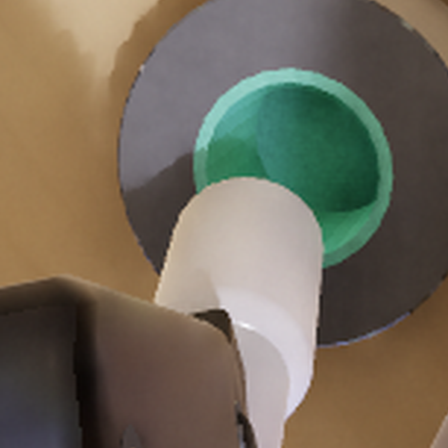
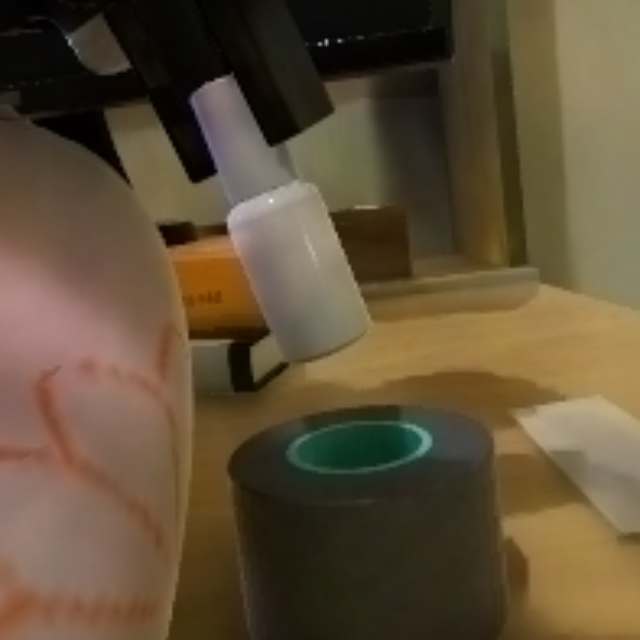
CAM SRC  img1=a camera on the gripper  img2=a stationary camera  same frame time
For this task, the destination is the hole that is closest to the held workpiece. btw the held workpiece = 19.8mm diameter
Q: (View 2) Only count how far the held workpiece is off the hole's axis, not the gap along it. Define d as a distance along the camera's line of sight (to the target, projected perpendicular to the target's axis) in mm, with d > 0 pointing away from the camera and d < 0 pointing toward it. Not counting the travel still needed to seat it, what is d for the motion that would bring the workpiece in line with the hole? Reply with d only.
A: -4
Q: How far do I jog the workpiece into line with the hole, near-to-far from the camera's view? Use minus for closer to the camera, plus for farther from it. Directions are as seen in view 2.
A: -4 mm
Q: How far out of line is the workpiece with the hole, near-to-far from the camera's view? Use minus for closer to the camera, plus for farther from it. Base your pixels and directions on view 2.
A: +4 mm
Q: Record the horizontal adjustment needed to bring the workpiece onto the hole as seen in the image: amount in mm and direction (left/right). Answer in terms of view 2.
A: 4 mm right
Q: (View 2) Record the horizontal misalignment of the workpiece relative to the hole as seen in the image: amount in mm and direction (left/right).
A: 4 mm left
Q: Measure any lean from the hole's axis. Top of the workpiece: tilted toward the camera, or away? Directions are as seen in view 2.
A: Toward
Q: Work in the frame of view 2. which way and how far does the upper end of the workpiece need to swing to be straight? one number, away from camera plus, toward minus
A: +2°
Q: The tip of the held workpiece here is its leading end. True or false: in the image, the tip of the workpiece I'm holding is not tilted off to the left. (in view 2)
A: True
